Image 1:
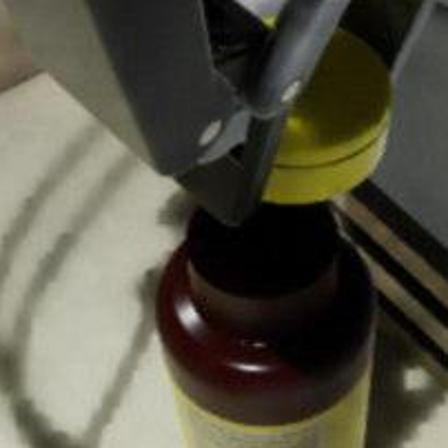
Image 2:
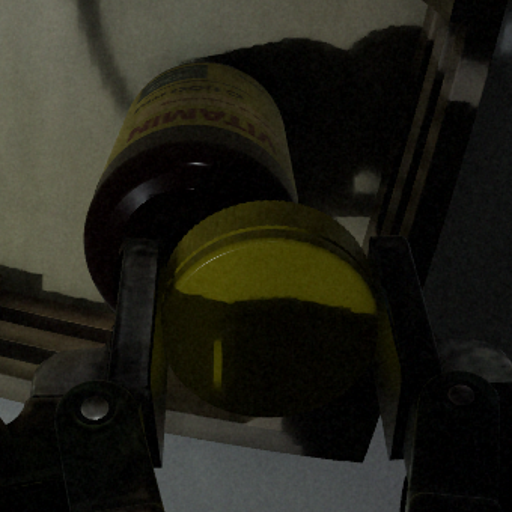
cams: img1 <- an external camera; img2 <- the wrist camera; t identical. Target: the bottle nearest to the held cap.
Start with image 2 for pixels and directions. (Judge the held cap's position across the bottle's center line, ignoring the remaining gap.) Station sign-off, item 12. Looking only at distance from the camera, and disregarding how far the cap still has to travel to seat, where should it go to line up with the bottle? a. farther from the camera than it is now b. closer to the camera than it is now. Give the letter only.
a
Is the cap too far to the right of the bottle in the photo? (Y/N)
Y
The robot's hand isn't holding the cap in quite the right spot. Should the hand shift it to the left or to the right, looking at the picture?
It should shift it to the left.
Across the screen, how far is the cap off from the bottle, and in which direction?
15.6 mm to the right
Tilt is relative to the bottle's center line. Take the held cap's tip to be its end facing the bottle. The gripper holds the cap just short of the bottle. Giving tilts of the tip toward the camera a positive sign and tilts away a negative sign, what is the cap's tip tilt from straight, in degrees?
+5°
